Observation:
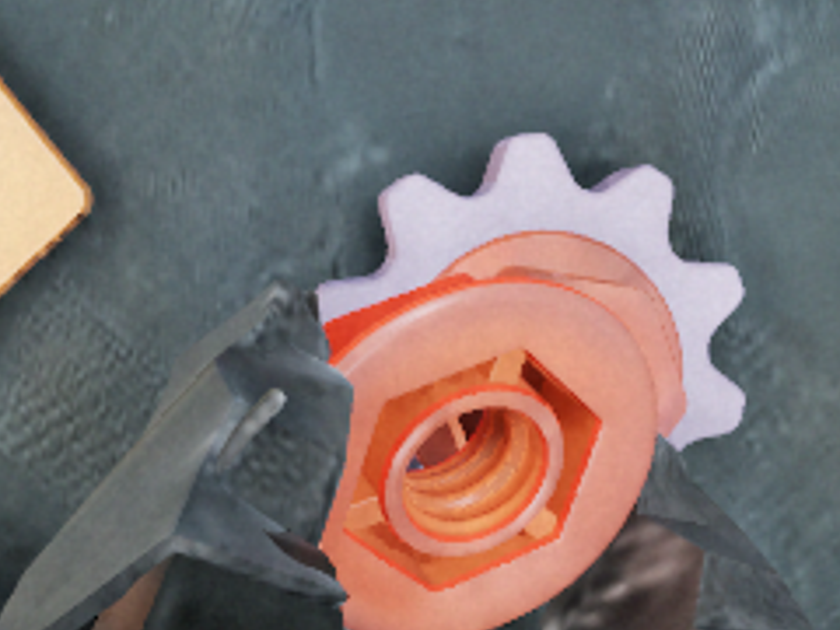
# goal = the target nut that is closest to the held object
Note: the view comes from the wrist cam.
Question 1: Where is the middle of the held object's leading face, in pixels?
[420, 409]

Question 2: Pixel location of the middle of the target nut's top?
[568, 393]

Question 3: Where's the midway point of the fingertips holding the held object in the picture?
[467, 368]

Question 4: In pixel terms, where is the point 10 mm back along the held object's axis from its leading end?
[466, 463]

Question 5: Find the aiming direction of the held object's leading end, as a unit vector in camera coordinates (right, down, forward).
[-0.40, -0.18, 0.90]

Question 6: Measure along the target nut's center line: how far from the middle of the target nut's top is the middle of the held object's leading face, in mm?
15.4 mm

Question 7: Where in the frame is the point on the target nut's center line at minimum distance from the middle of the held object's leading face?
[611, 417]

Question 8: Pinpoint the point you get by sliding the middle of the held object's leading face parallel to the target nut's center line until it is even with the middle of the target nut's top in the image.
[399, 384]

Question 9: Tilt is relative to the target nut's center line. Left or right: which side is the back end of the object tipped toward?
Right

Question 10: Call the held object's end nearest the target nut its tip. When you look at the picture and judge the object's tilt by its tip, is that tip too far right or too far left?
The tip is too far left.

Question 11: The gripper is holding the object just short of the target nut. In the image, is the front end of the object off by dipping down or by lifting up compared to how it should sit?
up

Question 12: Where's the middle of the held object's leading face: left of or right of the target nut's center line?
Left

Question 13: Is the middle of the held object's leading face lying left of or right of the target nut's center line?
Left

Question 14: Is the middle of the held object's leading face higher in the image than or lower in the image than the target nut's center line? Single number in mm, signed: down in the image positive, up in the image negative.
-1.5

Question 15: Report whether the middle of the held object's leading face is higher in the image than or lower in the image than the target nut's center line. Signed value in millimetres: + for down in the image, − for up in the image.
-1.5

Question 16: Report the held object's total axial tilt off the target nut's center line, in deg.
24°
